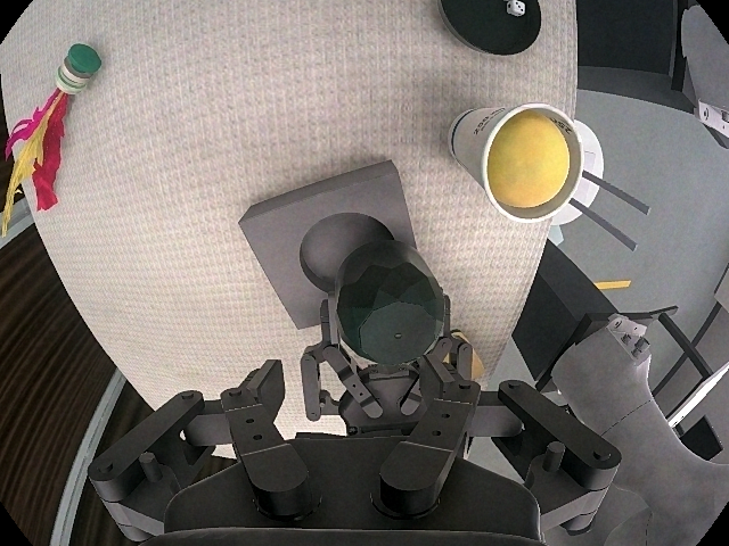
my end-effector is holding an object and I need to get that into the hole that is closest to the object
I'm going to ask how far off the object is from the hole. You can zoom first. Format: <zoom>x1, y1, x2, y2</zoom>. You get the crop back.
<zoom>210, 120, 520, 430</zoom>
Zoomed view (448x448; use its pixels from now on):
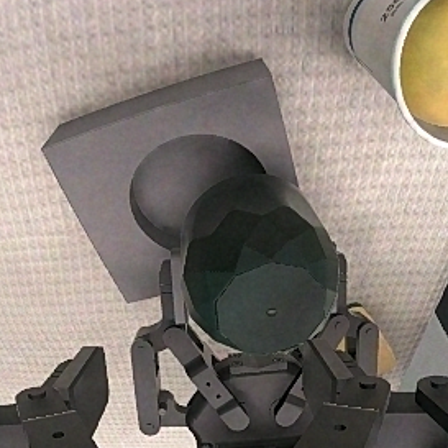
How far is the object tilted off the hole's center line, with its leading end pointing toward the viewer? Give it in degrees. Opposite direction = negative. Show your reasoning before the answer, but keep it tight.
If it were straight, the object would be seen about 37° from end-on
It's seen about 27° from end-on
Its back end leans 37 - 27 = 10° toward the viewer, so its leading end points away from the viewer
=> -10
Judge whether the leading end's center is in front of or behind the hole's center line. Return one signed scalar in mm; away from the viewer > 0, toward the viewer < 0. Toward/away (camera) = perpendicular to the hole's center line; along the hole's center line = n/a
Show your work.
Leading end at [251, 240], hole at [200, 200]
Gap along the axis ≈ 13.8 mm
Pushed straight in, it lands at [249, 226]
Its miss has a component of 30.6 px away from the viewer
Scale that way ≈ 1.52 px/mm
Offset = 30.6 / 1.52 = 20.1 mm
=> 20.1
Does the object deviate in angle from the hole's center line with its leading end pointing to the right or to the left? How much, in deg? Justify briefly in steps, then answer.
Leading end at [251, 240]
50 mm back along its center line: [265, 290]
If it were straight, that would be at [262, 307]
The difference has a component of 2.9 px to the right
At about 2.25 px/mm, that's 2.9 / 2.25 = 1.3 mm
Its back end leans asin(1.3 / 50) = 1° that way, so its leading end points to the left
=> Left, 1°
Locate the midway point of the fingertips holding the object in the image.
[252, 243]
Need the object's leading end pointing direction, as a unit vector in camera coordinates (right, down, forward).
[-0.06, -0.40, 0.92]
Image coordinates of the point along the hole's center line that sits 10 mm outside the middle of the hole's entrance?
[200, 210]
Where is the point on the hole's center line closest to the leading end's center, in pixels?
[200, 214]
